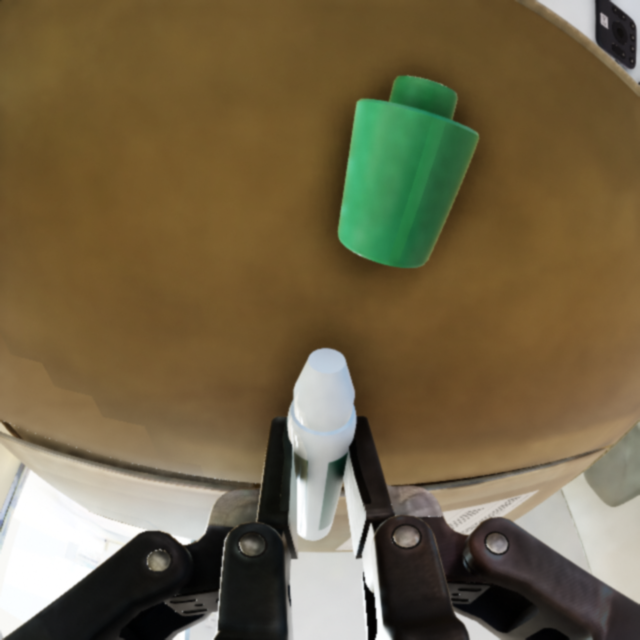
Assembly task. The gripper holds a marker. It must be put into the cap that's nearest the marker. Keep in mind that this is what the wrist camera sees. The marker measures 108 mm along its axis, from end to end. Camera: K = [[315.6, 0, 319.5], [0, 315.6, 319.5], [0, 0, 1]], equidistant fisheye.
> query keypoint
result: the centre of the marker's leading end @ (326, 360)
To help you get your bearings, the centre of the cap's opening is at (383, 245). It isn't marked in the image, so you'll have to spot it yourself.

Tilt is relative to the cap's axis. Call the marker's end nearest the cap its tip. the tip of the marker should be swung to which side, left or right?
right

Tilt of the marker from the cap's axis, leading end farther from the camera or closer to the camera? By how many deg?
0 deg

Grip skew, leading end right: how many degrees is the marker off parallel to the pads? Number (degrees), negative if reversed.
+1

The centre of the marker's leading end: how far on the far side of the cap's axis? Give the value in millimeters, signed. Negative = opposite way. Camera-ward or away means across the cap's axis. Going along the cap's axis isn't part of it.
-2.3

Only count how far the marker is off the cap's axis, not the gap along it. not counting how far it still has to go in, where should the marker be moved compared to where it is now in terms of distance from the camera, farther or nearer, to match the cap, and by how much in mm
farther, 2.3 mm
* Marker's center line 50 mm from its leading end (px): (317, 471)
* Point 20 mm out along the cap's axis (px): (355, 334)
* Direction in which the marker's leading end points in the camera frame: [0.05, -0.82, -0.57]
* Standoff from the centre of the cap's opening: 27.1 mm
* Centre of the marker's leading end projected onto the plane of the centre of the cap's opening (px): (358, 243)
